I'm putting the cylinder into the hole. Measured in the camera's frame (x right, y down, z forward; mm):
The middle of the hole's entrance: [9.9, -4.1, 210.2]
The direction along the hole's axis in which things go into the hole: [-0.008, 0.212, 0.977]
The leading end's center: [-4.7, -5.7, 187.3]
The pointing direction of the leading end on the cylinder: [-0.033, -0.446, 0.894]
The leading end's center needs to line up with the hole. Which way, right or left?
right
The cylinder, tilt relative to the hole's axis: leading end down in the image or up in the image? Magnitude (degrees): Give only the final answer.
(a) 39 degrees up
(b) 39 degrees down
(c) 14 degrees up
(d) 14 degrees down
a
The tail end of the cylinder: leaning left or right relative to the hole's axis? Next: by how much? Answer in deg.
2 degrees right
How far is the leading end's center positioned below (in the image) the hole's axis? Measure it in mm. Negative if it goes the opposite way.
+3.3
